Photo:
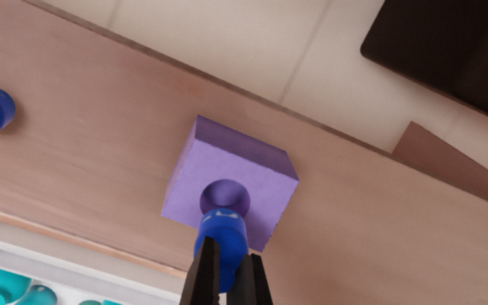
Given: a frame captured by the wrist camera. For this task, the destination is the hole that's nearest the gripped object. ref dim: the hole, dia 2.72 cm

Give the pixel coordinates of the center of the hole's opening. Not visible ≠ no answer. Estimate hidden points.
[225, 202]
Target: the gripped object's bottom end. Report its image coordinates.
[222, 227]
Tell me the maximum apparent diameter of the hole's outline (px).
51
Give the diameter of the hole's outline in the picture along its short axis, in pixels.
46
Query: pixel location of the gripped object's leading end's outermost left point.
[198, 228]
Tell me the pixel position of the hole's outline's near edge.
[224, 179]
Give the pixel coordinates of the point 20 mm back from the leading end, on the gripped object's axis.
[221, 251]
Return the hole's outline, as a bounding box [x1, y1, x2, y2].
[199, 179, 250, 225]
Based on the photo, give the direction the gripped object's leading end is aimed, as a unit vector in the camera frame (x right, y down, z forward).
[-0.02, -0.42, 0.91]
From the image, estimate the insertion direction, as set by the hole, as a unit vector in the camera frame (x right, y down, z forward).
[-0.06, -0.33, 0.94]
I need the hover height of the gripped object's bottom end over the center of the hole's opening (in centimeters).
1.76
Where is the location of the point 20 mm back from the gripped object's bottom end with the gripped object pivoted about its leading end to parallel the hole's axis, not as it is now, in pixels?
[222, 248]
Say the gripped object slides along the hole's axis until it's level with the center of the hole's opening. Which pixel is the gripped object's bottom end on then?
[221, 211]
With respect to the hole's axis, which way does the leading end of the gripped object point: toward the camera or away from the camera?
toward
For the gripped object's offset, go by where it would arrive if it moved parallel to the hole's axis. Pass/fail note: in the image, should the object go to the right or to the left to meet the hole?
To the right
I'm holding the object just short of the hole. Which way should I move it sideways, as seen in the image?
Right.
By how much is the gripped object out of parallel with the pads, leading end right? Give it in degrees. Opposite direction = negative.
-2
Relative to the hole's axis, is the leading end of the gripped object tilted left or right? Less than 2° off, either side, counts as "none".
right
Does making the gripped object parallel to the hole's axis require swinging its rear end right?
yes
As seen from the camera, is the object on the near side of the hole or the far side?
far
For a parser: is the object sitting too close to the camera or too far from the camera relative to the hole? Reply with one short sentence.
It is too far from the camera.
